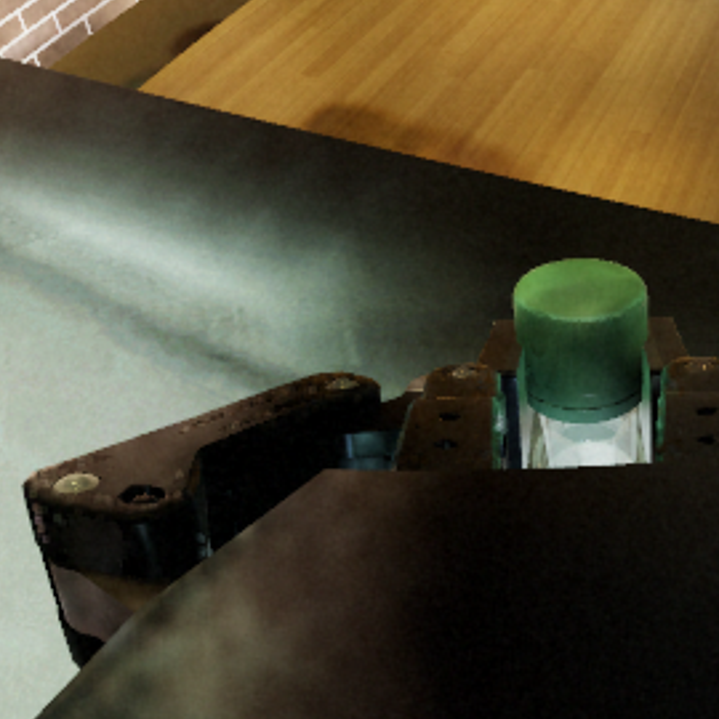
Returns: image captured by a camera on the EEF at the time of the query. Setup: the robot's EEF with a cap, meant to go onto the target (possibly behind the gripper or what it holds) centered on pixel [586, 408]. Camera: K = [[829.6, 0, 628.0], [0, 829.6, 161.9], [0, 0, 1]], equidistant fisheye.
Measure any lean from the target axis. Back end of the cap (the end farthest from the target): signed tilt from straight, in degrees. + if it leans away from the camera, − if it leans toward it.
19°

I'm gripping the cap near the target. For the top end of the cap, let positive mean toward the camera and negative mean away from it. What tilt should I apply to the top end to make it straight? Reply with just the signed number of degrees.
19

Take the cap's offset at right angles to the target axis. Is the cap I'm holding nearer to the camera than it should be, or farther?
It's farther than it should be.

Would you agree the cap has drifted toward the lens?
No

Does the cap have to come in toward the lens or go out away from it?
in
